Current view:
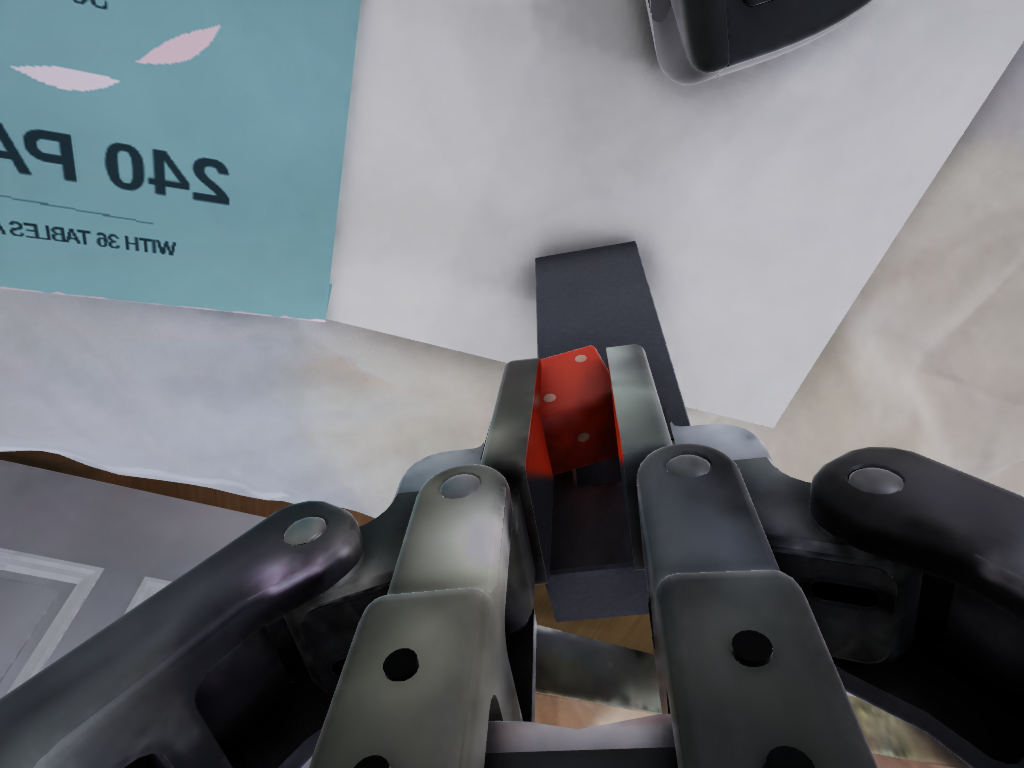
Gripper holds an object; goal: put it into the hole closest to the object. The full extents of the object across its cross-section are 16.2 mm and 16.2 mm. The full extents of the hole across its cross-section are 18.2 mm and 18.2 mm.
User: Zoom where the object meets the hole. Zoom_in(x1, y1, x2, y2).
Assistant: zoom_in(430, 270, 750, 590)
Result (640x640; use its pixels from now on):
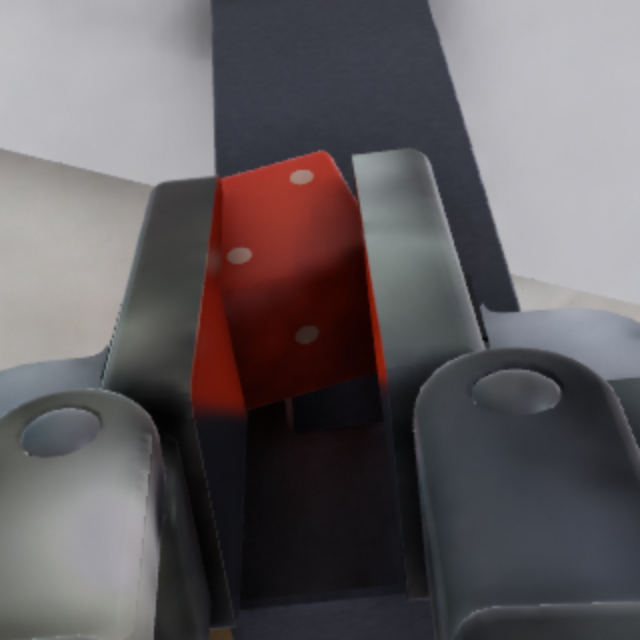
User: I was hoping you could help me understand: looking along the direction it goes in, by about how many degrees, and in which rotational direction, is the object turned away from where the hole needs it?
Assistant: 13.4° counterclockwise
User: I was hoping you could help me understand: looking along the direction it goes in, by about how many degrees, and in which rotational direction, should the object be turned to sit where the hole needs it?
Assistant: 13.4° clockwise
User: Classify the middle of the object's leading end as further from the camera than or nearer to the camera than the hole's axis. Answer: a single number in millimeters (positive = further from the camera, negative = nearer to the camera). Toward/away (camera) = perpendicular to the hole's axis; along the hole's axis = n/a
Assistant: -0.4
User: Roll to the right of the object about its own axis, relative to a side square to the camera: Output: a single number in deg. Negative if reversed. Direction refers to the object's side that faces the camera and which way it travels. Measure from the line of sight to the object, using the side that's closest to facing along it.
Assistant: 10.7
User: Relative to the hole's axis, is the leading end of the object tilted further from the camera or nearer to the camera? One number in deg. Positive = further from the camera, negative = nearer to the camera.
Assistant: 0.6
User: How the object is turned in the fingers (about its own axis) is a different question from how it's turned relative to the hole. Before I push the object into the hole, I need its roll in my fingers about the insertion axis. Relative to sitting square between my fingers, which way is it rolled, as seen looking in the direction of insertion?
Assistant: Counterclockwise
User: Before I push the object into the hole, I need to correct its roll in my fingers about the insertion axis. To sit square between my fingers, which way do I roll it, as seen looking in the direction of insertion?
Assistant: Clockwise
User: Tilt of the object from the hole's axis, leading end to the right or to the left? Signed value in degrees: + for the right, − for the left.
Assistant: -1.2
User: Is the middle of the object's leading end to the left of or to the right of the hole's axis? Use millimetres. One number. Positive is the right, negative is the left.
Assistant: -7.7
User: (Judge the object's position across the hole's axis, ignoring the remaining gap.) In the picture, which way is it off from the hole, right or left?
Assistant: left
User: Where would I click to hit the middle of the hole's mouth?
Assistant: [371, 354]
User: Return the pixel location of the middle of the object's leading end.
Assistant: [291, 339]
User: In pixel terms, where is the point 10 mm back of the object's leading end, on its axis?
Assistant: [279, 264]
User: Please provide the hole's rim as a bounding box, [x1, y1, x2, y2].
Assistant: [277, 282, 479, 433]
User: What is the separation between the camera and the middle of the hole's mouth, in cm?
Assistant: 13.0 cm
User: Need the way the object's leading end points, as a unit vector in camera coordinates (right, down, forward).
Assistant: [0.17, 0.76, 0.63]
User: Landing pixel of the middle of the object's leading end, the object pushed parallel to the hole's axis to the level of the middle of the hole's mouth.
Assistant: [296, 368]
